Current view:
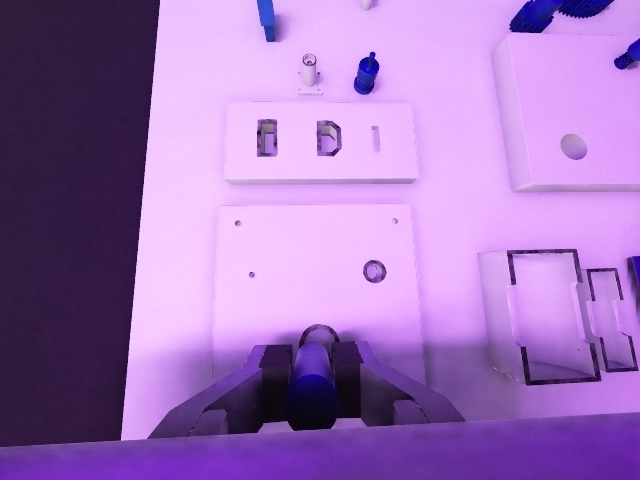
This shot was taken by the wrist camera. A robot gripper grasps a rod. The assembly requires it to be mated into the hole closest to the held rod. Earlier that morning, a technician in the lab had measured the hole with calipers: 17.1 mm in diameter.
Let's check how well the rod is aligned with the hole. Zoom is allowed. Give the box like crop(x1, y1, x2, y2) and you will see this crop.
crop(260, 310, 420, 470)
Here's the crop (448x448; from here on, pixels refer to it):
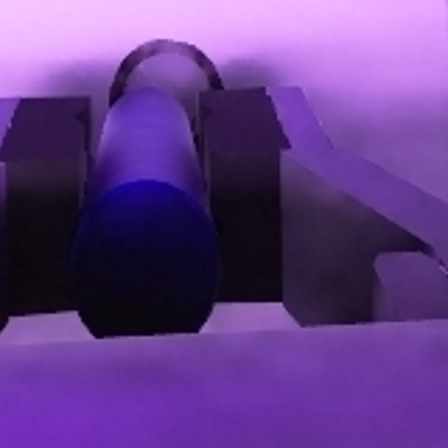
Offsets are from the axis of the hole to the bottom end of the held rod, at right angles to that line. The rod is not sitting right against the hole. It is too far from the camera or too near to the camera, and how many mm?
Too far from the camera, by 4.2 mm.
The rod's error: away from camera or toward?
Away from the camera.
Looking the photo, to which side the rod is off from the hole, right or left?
Left
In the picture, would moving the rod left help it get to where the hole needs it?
No
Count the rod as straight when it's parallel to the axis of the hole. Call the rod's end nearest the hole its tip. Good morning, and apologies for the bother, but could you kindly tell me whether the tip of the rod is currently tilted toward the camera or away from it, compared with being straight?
Away
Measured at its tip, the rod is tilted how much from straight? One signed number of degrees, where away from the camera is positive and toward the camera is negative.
+7°
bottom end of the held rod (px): x=146, y=133
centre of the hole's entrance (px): x=167, y=100
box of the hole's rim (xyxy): [122, 53, 212, 148]
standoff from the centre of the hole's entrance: 3.1 mm
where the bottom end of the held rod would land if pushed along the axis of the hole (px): x=146, y=126
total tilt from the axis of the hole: 7°
